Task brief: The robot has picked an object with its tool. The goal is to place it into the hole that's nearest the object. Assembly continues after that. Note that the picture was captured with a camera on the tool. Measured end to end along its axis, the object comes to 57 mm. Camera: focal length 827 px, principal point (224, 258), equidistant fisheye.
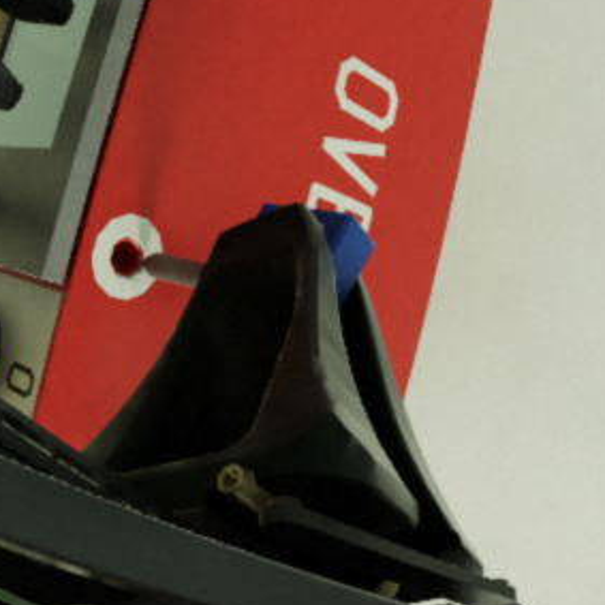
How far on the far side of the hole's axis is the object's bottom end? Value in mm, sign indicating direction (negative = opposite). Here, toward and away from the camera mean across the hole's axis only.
3.6

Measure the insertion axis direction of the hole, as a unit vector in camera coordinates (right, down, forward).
[-0.66, -0.13, 0.74]

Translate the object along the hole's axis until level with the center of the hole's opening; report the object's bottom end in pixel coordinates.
(139, 261)

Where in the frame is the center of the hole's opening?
(128, 257)

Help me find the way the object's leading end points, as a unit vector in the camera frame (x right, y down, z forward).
[-0.66, -0.13, 0.74]

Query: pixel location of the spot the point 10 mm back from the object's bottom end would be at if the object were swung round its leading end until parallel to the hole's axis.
(169, 268)

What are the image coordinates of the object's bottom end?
(144, 262)
